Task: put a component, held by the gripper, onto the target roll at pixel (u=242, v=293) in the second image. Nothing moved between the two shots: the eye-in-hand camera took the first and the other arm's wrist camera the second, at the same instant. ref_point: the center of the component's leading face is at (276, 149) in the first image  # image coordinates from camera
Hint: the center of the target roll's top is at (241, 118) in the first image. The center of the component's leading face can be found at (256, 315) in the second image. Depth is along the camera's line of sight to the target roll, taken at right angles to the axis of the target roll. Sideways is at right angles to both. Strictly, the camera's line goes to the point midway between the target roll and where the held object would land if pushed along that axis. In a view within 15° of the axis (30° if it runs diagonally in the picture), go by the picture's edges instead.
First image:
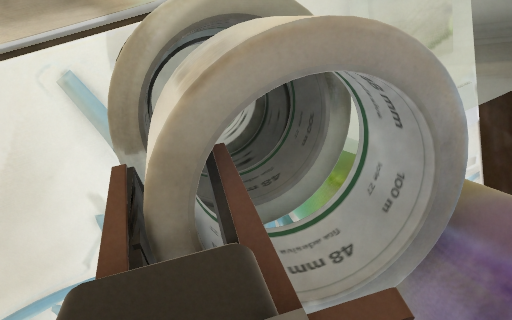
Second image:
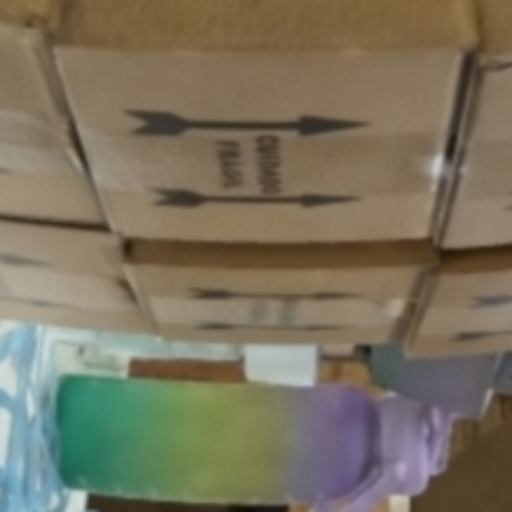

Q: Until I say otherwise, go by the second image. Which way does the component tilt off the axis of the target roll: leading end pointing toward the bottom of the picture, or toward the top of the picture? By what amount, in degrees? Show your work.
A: Leading end at (256, 315)
10 mm back along its center line: (270, 316)
If it were straight, that would be at (271, 315)
The difference has a component of 1.1 px toward the bottom of the picture
At about 1.25 px/mm, that's 1.1 / 1.25 = 0.9 mm
Its back end leans asin(0.9 / 10) = 5° that way, so its leading end points toward the top of the picture
Answer: Up, 5°
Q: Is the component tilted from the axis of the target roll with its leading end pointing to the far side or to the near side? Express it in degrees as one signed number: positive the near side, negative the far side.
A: -4
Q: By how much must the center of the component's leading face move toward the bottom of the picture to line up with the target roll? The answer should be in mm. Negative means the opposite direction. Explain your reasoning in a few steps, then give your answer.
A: Leading end at (256, 315), target roll at (242, 293)
Gap along the axis ≈ 10.3 mm
Pushed straight on, it lands at (242, 314)
Its miss has a component of 21.9 px toward the bottom of the picture
Scale that way ≈ 1.25 px/mm
Offset = 21.9 / 1.25 = 17.5 mm
Answer: -17.5
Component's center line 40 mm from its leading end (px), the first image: (315, 192)
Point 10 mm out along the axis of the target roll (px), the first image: (246, 122)
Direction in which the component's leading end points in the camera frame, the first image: [-0.25, -0.37, 0.89]
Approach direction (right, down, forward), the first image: [-0.26, -0.27, 0.93]
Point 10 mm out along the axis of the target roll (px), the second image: (257, 293)
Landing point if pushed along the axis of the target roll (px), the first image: (269, 144)
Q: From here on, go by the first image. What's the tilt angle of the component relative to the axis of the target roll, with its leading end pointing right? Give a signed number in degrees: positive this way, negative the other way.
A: 0
